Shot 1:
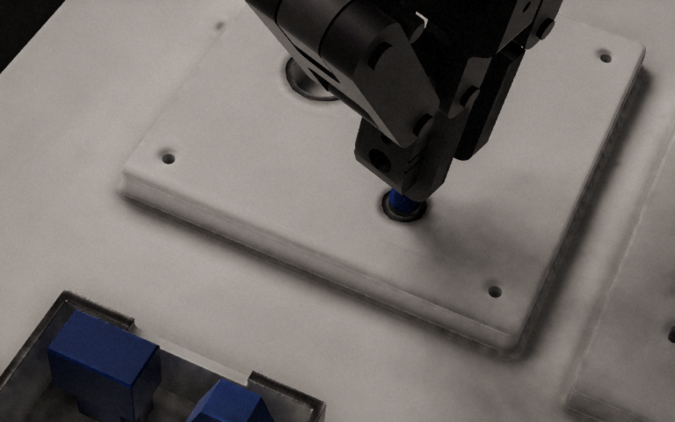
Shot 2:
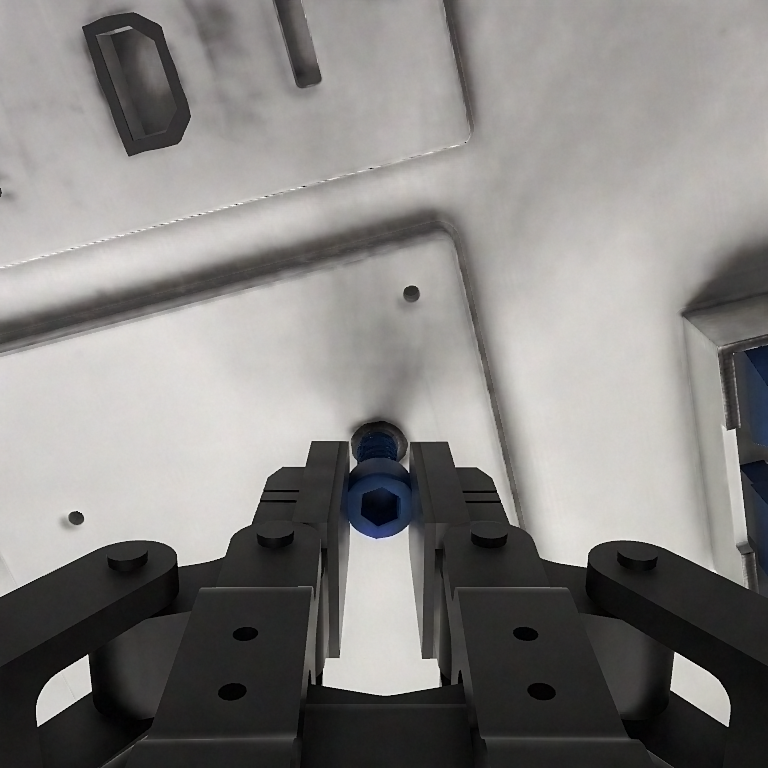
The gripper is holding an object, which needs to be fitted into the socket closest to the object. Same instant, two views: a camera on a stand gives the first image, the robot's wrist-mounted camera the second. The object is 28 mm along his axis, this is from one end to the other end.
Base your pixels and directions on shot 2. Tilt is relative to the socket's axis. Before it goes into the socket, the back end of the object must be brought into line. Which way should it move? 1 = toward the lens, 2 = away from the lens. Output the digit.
2
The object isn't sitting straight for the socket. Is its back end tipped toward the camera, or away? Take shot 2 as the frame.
Toward
